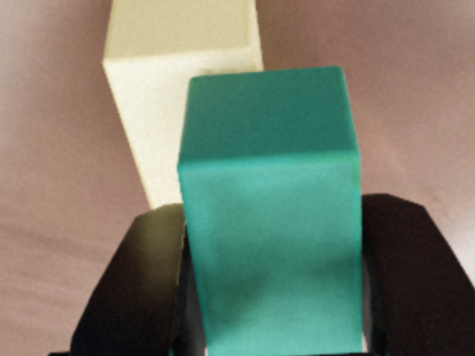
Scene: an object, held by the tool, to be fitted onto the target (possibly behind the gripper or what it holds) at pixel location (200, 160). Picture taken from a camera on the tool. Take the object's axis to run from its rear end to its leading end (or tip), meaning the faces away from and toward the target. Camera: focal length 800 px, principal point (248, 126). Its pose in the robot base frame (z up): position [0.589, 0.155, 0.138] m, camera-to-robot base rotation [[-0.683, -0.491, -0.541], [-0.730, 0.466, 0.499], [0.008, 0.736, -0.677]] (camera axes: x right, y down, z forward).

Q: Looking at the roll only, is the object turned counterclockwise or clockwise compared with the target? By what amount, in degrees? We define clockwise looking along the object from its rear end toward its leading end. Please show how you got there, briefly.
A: Across its leading end, its midline runs from (206, 201) to (346, 191)
Matched to the target, that would run from (206, 202) to (346, 190)
So it's rolled about 1° clockwise
Final answer: clockwise, 1°
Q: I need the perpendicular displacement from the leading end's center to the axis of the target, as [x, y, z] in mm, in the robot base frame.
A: [11.4, 10.9, 0.0]
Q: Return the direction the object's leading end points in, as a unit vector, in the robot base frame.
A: [-0.18, 0.16, -0.97]
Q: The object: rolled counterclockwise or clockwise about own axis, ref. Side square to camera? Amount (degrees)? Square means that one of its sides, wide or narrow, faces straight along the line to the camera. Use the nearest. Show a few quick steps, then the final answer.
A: Across its leading end, its midline runs from (206, 201) to (346, 191)
Square to the camera, that would run from (205, 199) to (346, 193)
So it's rolled about 2° counterclockwise
Final answer: counterclockwise, 2°
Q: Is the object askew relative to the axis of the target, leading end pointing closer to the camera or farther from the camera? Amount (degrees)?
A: farther, 14°
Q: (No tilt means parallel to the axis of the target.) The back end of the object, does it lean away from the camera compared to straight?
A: No
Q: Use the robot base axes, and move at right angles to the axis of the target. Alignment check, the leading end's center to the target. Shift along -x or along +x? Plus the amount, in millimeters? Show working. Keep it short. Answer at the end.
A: Move right ≈ -15.7 mm, along [-0.69, -0.72, 0.00]
Move farther from the camera ≈ -0.7 mm, along [-0.72, 0.69, 0.00]
x: -15.7 × -0.69 + -0.7 × -0.72 = 11.3 mm
Final answer: +x, 11.3 mm
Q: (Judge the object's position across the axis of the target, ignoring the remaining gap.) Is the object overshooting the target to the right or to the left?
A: right
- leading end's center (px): (275, 196)
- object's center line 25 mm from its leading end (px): (279, 283)
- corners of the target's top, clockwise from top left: (99, 60), (254, 47), (280, 238), (160, 246)
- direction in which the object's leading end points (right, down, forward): [0.00, -0.55, 0.83]
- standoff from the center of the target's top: 9.0 mm
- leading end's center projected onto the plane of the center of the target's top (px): (274, 162)
